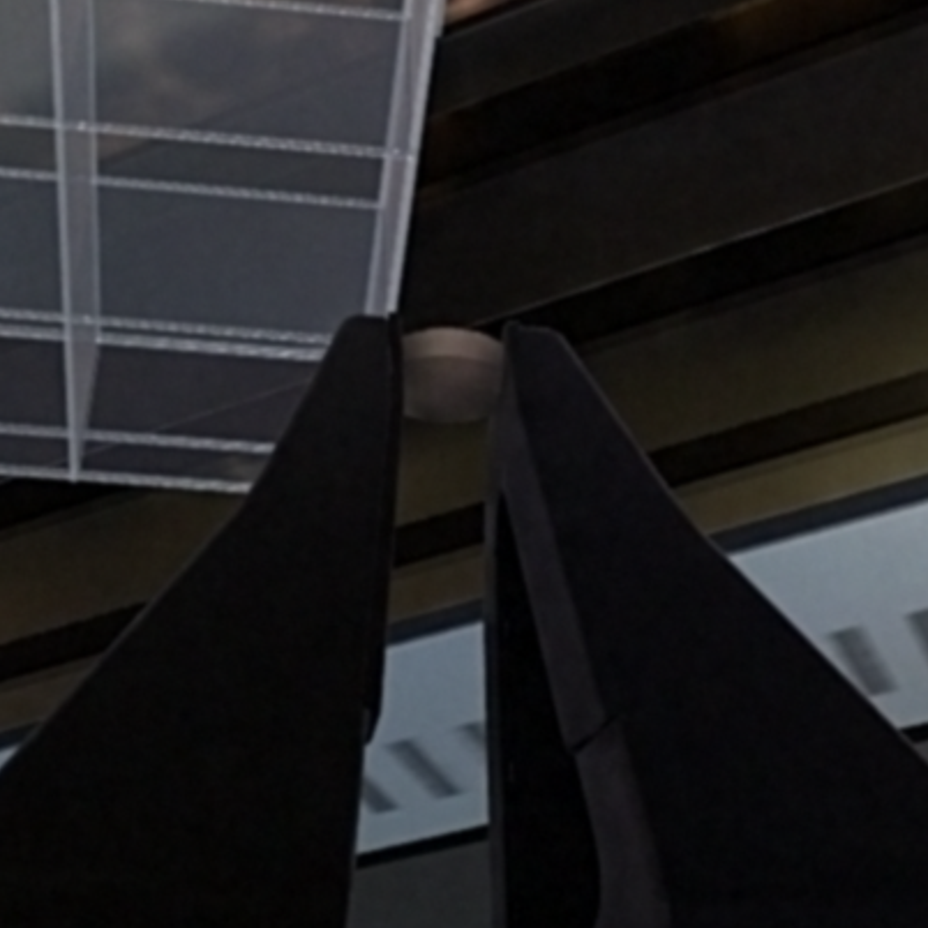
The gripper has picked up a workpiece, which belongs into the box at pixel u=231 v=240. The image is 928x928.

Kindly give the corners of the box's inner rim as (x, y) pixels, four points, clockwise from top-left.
(63, 128), (406, 158), (381, 340), (71, 316)
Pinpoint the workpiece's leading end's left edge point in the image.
(377, 347)
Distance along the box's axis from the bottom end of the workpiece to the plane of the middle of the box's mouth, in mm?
16 mm
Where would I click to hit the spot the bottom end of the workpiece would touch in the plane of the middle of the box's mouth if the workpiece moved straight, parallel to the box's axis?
(446, 223)
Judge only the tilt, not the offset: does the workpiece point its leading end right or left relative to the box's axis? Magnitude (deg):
0 degrees
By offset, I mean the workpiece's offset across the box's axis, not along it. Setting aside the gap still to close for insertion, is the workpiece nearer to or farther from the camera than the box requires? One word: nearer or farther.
nearer
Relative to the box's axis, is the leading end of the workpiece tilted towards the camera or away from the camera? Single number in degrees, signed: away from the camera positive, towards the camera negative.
-13
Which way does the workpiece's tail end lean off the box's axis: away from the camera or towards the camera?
Away
